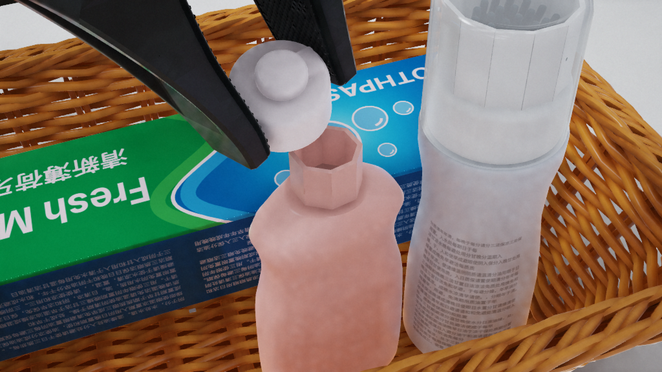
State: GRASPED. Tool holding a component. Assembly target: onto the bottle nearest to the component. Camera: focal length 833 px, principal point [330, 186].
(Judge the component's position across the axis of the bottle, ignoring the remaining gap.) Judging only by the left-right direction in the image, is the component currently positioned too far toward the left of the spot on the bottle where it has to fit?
Yes

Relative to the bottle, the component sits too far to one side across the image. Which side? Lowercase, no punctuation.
left

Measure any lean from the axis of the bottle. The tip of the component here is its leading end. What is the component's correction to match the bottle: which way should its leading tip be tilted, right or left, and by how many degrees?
Left, 1.7 degrees

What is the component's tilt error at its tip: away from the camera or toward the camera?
The tip is off by 19.7° away from the camera.

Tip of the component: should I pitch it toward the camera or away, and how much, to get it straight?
Toward, 19.7°

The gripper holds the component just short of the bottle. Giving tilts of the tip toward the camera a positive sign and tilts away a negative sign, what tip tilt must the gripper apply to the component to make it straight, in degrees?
+19.7°
